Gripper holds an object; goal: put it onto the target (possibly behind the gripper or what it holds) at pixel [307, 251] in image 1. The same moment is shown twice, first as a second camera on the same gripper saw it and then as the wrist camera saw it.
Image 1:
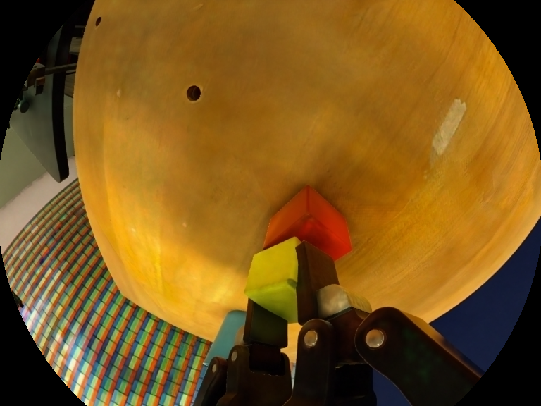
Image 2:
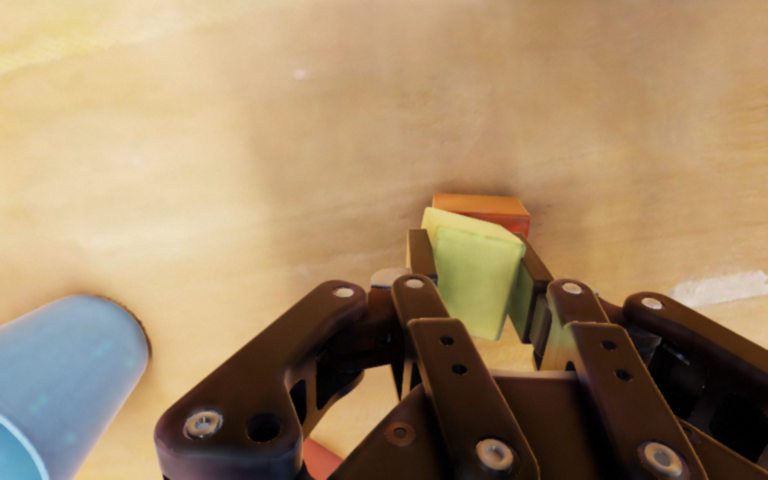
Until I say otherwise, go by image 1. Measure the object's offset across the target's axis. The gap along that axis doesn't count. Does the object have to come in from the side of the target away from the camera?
Yes
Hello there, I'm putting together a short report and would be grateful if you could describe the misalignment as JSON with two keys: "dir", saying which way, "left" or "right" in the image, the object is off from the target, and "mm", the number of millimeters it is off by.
{"dir": "left", "mm": 8}
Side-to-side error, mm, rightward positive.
-8 mm
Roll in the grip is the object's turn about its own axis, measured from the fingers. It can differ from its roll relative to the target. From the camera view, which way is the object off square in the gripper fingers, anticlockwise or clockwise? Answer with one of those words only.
clockwise
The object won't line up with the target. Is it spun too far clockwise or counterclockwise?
It's spun 8.7° too far clockwise.
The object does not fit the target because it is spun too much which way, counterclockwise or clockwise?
clockwise
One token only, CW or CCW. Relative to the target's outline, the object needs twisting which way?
CCW
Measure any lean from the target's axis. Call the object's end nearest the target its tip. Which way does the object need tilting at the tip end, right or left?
Left
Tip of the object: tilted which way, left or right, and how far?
4.5° to the right
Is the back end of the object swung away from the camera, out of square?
No
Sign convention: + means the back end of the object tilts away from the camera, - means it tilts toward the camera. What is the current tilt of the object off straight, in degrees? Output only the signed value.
-2.8
